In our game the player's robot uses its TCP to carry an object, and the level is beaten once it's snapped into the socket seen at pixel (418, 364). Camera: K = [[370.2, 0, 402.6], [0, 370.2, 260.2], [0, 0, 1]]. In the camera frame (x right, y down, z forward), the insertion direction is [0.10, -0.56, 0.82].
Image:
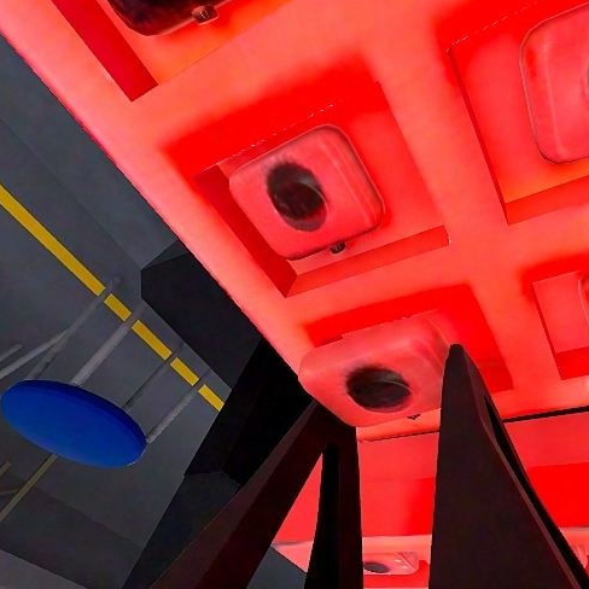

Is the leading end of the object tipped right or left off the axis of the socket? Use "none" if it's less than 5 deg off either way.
left

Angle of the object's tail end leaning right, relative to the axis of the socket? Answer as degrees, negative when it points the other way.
+7

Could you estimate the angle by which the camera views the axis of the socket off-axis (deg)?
50 deg

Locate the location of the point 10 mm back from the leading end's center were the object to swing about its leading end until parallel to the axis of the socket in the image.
[380, 394]

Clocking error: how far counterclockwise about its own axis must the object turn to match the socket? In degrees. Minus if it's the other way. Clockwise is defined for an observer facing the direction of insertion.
-1

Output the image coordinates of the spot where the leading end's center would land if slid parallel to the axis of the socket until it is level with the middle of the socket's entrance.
[395, 313]

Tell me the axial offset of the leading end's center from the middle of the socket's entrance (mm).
22.6 mm

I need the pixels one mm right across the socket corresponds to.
2.6

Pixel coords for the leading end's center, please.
[385, 365]

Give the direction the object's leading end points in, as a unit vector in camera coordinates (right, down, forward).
[-0.02, -0.64, 0.77]

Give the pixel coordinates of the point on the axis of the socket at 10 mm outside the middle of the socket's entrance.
[416, 386]

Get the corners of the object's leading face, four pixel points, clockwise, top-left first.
[292, 353], [426, 306], [472, 376], [355, 409]

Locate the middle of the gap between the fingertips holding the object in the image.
[397, 379]

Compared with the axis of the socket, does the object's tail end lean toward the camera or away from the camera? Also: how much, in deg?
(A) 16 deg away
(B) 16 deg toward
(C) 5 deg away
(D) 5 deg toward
C

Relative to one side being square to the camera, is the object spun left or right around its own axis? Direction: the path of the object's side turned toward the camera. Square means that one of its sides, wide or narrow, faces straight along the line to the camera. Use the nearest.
left

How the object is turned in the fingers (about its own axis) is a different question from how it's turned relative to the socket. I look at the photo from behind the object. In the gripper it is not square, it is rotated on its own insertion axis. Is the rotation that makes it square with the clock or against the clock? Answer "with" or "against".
against

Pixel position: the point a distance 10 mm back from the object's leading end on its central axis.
[385, 396]

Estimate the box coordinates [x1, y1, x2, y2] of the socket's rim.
[317, 297, 516, 414]

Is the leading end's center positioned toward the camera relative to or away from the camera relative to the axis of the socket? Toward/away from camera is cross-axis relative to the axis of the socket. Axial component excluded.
toward

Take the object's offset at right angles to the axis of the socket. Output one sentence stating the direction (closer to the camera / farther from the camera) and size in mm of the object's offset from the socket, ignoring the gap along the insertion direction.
The object is 24.5 mm closer to the camera.
